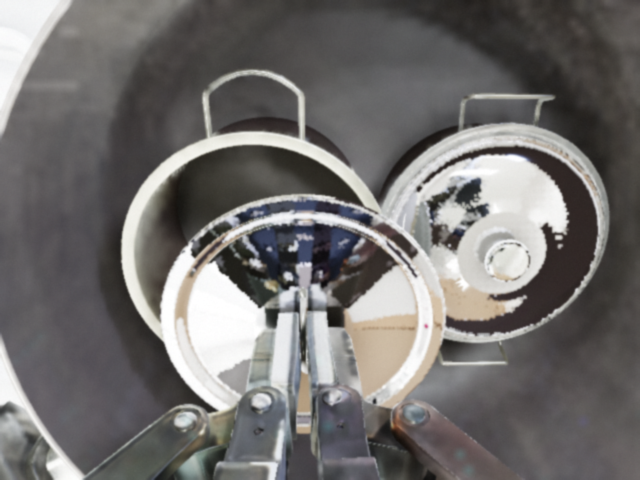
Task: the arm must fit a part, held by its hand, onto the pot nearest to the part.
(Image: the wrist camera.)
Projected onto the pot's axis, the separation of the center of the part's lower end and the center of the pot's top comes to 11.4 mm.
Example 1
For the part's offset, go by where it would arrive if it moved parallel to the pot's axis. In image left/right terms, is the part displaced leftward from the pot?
No
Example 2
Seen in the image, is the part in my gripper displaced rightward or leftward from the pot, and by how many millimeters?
Rightward, 19 mm
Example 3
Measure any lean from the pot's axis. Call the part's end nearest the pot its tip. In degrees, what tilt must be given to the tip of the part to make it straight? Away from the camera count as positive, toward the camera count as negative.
+4°
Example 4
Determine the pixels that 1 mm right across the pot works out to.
2.8
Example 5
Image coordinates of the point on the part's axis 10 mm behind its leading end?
(303, 342)
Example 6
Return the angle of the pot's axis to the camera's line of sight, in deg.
25
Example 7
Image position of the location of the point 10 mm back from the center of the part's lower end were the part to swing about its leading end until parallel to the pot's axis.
(303, 340)
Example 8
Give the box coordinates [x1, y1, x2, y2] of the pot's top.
[121, 131, 391, 378]
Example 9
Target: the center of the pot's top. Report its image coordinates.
(257, 267)
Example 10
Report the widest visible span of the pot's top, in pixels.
272
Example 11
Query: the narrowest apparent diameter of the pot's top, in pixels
245
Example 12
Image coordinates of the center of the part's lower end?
(303, 325)
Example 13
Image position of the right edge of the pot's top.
(390, 280)
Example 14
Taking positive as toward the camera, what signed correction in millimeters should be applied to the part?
+16 mm
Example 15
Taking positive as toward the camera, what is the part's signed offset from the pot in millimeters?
-16 mm
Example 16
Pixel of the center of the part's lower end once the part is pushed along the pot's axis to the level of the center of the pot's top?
(304, 309)
